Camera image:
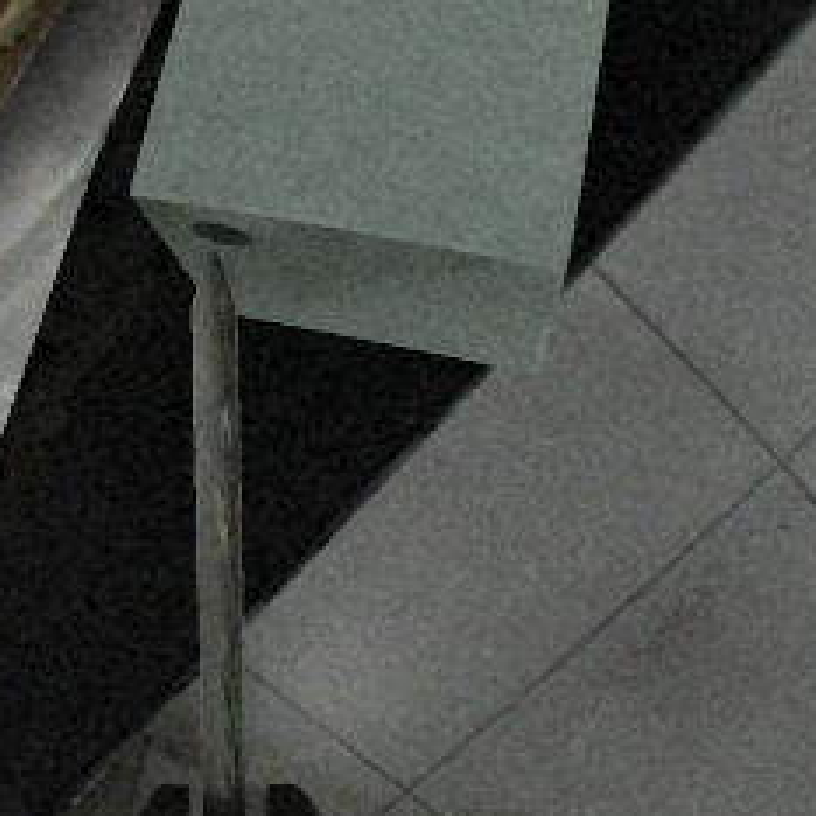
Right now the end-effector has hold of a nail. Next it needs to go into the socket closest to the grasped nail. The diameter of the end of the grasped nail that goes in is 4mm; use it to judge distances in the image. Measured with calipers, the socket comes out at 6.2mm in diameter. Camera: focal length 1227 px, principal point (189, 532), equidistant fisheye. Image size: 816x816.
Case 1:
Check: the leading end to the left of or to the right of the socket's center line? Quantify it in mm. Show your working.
Leading end at (212, 252), socket at (222, 234)
Gap along the axis ≈ 2.4 mm
Pushed straight in, it lands at (218, 226)
Its miss has a component of 5.4 px to the left
Scale that way ≈ 10.98 px/mm
Offset = 5.4 / 10.98 = 0.5 mm
=> 0.5 mm left

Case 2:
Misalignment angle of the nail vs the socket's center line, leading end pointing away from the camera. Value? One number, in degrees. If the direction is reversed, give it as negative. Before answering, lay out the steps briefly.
If it were straight, the nail would be seen about 74° from end-on
It's seen about 82° from end-on
Its tail end leans 82 - 74 = 8° further from the camera, so its leading end points nearer to the camera
=> -8

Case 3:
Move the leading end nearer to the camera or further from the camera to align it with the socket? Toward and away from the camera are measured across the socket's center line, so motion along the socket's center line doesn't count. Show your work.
Leading end at (212, 252), socket at (222, 234)
Gap along the axis ≈ 2.4 mm
Pushed straight in, it lands at (218, 226)
Its miss has a component of 6.3 px nearer to the camera
Scale that way ≈ 3.11 px/mm
Offset = 6.3 / 3.11 = 2.0 mm
=> further

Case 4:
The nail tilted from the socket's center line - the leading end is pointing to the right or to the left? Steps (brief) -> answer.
Leading end at (212, 252)
50 mm back along its center line: (224, 797)
If it were straight, that would be at (81, 798)
The difference has a component of 142.1 px to the right
At about 11.04 px/mm, that's 142.1 / 11.04 = 12.9 mm
Its tail end leans asin(12.9 / 50) = 15° that way, so its leading end points to the left
=> left

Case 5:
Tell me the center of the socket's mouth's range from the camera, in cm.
11.4 cm

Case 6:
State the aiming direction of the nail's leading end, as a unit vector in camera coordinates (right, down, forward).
[-0.02, -1.00, -0.08]

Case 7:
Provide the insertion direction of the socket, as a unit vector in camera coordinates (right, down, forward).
[0.23, -0.97, 0.04]

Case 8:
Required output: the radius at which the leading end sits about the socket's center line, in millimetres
2.1
